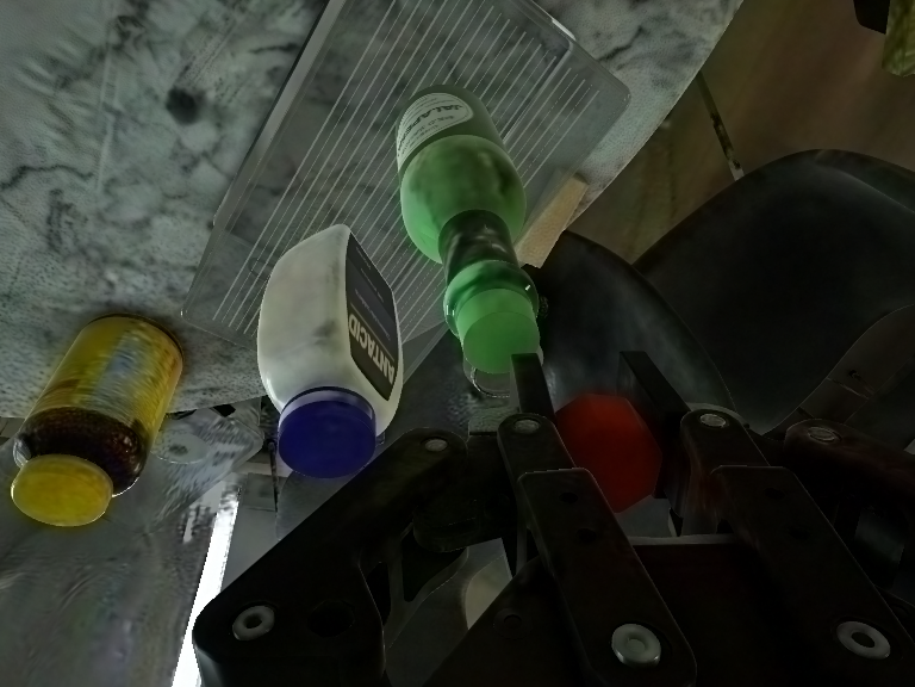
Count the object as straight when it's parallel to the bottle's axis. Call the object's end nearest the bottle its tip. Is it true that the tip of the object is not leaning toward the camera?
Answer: Yes

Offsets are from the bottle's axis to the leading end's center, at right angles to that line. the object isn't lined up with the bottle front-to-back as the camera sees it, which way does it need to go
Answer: forward, toward the camera

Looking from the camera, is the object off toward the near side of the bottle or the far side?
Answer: Far side

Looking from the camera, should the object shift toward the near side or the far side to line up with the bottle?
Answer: Near side

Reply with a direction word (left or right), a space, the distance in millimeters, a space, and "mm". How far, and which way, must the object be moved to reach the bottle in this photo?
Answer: left 14.8 mm
